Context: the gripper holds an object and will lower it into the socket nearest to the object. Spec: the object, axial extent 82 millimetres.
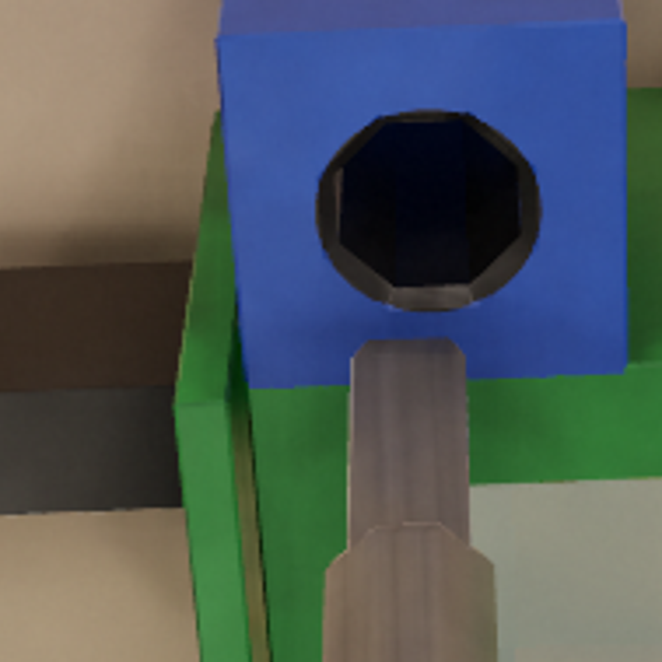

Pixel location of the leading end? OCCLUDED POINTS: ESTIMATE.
(409, 368)

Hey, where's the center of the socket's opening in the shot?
(428, 213)

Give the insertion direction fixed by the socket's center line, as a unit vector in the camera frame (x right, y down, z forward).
[-0.02, -0.51, 0.86]

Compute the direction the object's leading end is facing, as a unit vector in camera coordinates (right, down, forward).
[-0.02, -0.68, 0.74]

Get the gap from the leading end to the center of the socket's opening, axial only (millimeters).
4.5

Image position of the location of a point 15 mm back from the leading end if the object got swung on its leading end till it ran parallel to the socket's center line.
(410, 480)

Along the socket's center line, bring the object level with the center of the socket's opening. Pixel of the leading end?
(409, 338)

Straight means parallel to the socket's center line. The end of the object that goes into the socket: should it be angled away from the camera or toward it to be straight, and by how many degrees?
Away from the camera, 11.9°

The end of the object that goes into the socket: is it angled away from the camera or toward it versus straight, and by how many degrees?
Toward the camera, 11.9°

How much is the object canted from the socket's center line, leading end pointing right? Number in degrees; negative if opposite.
0.0

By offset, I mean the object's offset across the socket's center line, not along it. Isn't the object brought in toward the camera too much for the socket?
No

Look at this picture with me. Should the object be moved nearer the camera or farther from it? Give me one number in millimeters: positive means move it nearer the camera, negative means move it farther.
+10.1 mm

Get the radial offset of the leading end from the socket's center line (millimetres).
10.2
